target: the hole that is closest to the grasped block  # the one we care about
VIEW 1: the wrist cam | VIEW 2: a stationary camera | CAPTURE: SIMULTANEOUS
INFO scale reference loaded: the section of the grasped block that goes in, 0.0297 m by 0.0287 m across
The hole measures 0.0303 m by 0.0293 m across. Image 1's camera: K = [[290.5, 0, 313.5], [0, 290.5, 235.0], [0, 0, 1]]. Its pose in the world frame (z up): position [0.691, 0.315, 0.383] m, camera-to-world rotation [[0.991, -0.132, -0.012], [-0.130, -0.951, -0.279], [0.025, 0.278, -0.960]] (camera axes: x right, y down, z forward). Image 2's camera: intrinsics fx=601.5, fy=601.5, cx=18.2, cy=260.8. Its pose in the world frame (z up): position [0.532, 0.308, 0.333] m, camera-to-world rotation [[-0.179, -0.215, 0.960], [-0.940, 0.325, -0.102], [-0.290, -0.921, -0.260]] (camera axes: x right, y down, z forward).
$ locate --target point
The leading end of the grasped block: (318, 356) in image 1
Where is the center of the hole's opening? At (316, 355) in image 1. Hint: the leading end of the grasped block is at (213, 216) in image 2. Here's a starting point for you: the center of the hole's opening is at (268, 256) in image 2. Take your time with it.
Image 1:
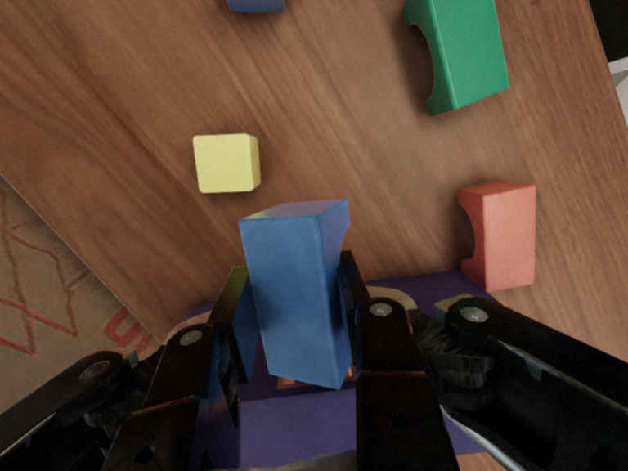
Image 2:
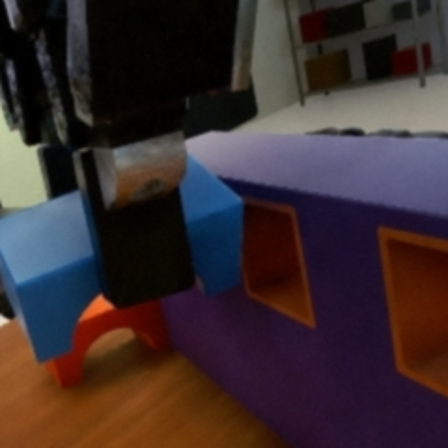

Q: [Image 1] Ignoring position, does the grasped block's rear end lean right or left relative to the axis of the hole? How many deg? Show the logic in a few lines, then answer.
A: Leading end at (318, 356)
50 mm back along its center line: (300, 236)
If it were straight, that would be at (300, 237)
The difference has a component of 0.4 px left
At about 2.83 px/mm, that's 0.4 / 2.83 = 0.1 mm
Its rear end leans asin(0.1 / 50) = 0° that way
=> 0°
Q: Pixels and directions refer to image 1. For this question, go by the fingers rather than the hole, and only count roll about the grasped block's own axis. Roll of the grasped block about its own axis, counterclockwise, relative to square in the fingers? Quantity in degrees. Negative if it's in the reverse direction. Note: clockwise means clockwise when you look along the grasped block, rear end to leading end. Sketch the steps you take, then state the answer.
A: Across its leading end, its midline runs from (287, 350) to (352, 362)
Square in the fingers, that would run from (282, 361) to (353, 351)
So it's rolled about 26° clockwise
=> -26
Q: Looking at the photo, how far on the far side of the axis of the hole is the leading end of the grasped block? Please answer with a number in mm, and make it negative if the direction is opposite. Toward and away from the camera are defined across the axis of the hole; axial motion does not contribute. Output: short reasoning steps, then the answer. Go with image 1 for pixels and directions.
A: Image 1: leading end at (318, 356), hole at (316, 355)
Image 2: leading end at (213, 216), hole at (268, 256)
Let g be the gap along the axis, d the offset away from image 1's camera, and s the offset to the right in image 1
s ≈ 0.9 mm
In image 1 it looks -0.2 mm out along the axis: 0.78 g + 0.62 d = -0.2
In image 2 it looks -15.4 mm across the axis (down is positive): 0.95 d - 0.33 s = -15.4
Solving: g = 12.4 mm, d = -15.9 mm
=> -15.9
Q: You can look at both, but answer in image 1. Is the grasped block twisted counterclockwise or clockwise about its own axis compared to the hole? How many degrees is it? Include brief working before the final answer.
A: Across its leading end, its midline runs from (287, 350) to (352, 362)
Matched to the hole, that would run from (283, 360) to (354, 351)
So it's rolled about 25° clockwise
=> Clockwise, 25°
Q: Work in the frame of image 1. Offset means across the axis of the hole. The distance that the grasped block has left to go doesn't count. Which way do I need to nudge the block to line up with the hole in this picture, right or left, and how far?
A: Left, 0.9 mm
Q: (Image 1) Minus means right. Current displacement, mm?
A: -0.9 mm
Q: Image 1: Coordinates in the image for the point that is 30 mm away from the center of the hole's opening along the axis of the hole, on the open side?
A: (307, 298)
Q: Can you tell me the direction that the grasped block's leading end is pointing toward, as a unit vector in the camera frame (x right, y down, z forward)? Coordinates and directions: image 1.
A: [0.13, 0.96, 0.25]
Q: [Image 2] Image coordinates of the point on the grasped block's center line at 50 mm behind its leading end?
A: (45, 280)
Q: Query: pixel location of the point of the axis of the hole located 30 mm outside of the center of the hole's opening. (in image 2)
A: (171, 291)
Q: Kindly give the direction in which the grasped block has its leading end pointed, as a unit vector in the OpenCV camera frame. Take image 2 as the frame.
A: [0.93, -0.35, 0.10]
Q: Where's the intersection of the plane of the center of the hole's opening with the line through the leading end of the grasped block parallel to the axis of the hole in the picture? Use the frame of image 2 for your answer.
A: (253, 202)
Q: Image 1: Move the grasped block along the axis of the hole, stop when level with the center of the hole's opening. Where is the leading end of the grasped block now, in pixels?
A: (322, 381)
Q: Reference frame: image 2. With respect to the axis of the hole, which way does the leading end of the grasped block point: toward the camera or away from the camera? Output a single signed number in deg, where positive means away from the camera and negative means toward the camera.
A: 0
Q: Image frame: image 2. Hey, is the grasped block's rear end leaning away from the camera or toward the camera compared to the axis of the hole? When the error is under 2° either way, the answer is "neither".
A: neither
